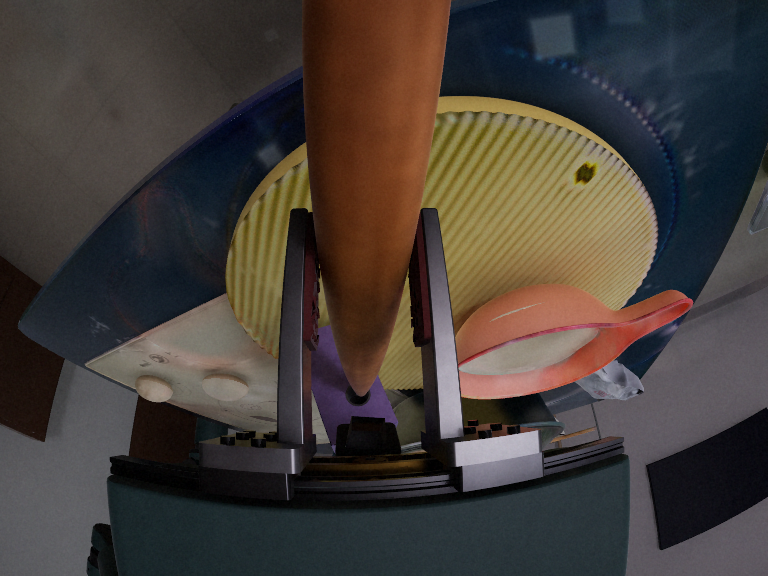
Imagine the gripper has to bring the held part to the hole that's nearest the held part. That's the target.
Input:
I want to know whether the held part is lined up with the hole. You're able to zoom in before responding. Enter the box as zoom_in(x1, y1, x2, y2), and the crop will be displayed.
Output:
zoom_in(300, 330, 400, 430)
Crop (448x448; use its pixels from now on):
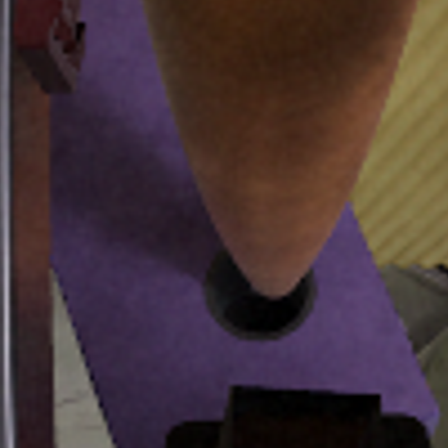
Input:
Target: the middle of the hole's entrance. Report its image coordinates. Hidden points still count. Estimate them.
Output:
(259, 288)
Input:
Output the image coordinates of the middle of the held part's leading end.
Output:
(273, 276)
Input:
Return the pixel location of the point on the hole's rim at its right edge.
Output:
(307, 287)
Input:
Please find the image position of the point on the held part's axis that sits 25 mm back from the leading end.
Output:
(274, 237)
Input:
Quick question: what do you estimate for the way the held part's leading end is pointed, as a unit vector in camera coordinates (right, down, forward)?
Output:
[-0.07, 0.51, 0.85]
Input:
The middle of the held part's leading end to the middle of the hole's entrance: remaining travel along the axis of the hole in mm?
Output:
Can't tell exactly at this size: roughly 1 to 30 mm. A closer look would settle it.
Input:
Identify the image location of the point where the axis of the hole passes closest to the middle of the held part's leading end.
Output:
(259, 271)
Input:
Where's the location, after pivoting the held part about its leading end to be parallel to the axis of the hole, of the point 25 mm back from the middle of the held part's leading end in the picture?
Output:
(273, 225)
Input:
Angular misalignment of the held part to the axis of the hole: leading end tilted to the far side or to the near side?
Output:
Far side
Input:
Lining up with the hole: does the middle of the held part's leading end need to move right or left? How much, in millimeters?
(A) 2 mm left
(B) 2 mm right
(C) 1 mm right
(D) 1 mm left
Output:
A
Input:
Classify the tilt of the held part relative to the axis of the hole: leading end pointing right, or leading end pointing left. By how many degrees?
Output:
0 degrees
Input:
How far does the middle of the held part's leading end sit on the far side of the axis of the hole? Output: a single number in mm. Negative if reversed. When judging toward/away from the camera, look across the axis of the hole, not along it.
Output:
-1
